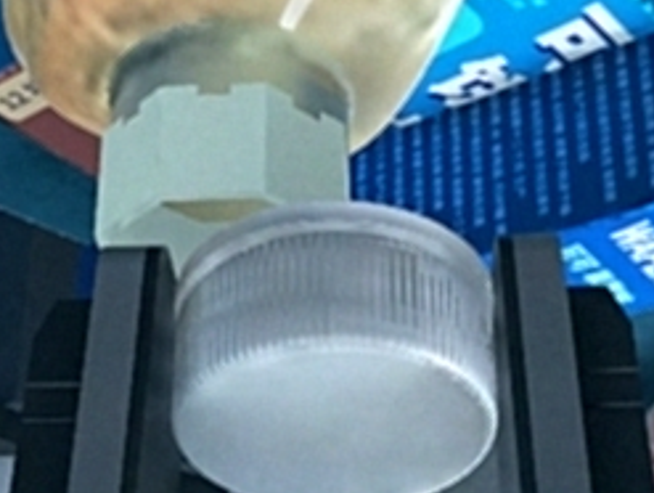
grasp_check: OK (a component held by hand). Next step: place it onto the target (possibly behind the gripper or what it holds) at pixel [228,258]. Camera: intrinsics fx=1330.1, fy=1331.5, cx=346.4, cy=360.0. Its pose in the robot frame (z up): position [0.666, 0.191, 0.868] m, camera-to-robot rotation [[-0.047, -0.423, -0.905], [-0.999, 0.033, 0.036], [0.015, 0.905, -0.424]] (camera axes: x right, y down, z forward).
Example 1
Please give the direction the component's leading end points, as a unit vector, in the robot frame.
[-0.18, 0.00, -0.98]
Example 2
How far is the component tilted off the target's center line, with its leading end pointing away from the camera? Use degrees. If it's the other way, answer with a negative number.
10
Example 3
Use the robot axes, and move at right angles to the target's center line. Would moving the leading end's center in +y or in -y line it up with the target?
+y
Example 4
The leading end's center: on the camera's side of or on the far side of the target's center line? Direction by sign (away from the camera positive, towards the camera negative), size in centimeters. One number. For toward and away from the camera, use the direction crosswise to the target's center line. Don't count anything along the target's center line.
-0.22
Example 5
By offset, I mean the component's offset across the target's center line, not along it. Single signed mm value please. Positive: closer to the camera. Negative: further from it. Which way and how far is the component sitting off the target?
2.2
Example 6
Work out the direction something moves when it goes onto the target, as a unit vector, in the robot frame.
[0.00, 0.00, -1.00]
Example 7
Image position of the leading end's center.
(334, 305)
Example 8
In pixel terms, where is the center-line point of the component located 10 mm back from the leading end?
(334, 377)
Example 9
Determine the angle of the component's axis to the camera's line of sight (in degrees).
52
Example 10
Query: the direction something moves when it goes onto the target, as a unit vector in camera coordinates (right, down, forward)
[-0.01, -0.91, 0.42]
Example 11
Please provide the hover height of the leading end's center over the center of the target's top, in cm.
0.74
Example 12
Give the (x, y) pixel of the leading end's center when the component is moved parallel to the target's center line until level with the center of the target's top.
(333, 250)
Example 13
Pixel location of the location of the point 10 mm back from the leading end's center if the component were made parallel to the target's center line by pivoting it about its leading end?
(335, 384)
